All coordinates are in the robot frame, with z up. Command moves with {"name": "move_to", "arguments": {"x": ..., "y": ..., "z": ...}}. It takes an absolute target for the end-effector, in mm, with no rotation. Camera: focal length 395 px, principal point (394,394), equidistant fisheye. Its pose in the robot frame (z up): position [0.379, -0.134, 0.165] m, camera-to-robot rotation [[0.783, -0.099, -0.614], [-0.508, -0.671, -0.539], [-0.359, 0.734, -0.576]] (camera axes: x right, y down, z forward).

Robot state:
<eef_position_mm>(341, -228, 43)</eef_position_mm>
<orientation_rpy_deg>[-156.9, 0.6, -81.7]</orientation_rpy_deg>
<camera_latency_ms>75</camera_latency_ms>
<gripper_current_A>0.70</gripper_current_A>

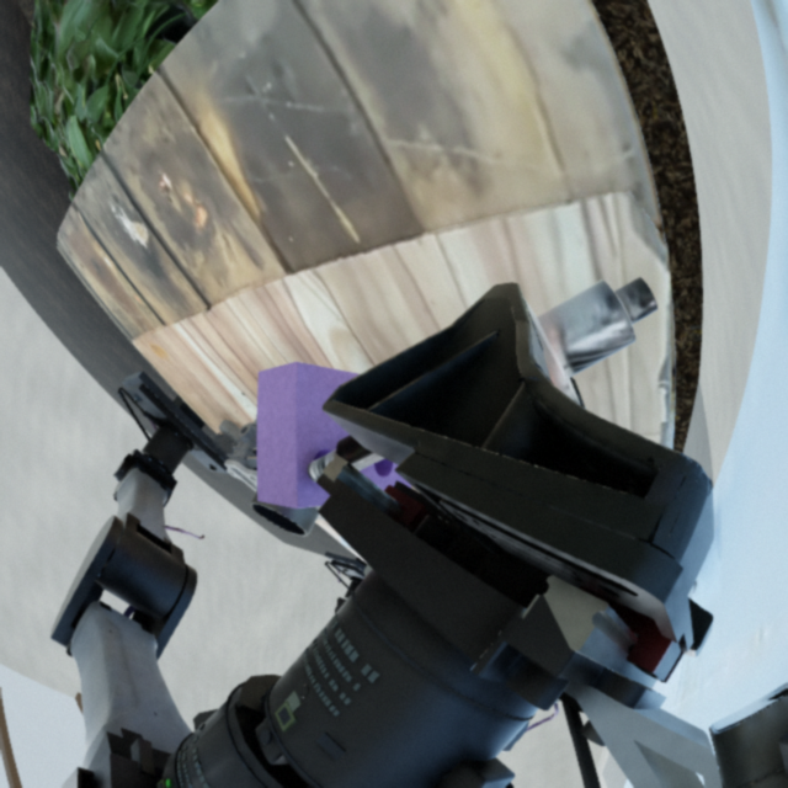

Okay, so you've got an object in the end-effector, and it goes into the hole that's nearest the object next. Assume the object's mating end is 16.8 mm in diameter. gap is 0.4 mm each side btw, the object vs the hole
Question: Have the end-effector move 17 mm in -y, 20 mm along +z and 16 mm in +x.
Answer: {"name": "move_to", "arguments": {"x": 357, "y": -245, "z": 63}}

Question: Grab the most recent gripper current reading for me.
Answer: 0.70 A

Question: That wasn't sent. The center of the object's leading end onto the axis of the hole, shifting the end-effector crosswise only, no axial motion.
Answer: {"name": "move_to", "arguments": {"x": 341, "y": -234, "z": 35}}
